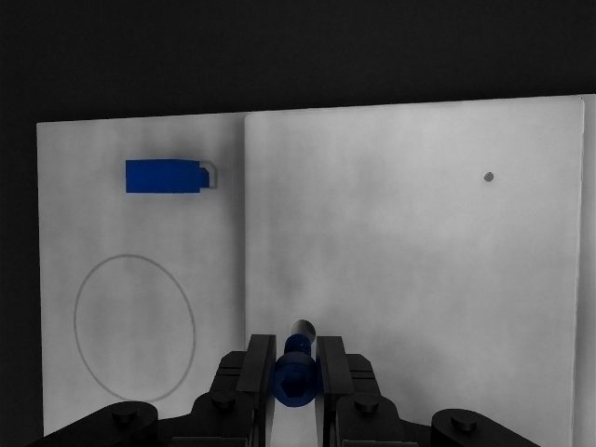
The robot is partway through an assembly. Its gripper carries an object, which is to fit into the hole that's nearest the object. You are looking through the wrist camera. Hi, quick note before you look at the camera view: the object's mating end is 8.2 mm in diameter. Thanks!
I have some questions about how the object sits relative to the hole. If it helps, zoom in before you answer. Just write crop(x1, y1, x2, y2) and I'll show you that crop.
crop(230, 267, 410, 447)
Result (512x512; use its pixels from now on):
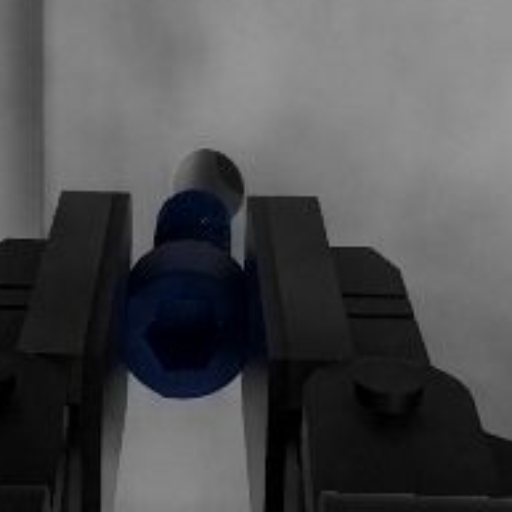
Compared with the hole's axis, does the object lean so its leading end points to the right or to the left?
Left
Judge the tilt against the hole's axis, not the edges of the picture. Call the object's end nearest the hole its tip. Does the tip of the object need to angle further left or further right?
Further right
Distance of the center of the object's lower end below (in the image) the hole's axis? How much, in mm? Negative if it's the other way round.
0.3
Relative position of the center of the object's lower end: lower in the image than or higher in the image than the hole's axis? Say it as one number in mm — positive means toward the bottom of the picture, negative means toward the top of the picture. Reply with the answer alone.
0.3
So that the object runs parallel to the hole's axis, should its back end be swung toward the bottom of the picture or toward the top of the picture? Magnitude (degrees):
Up, 6 deg
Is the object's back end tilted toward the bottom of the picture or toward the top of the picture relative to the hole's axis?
Down
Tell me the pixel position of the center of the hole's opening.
[207, 187]
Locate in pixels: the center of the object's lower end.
[193, 224]
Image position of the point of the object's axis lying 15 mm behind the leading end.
[189, 279]
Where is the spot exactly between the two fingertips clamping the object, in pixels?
[185, 318]
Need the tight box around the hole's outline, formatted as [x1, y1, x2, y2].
[173, 150, 241, 224]
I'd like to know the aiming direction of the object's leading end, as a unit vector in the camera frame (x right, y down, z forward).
[0.03, -0.16, 0.99]
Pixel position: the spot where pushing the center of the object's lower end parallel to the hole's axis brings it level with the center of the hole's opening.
[241, 193]
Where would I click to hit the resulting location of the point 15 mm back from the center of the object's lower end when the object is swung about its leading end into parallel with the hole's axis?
[136, 262]
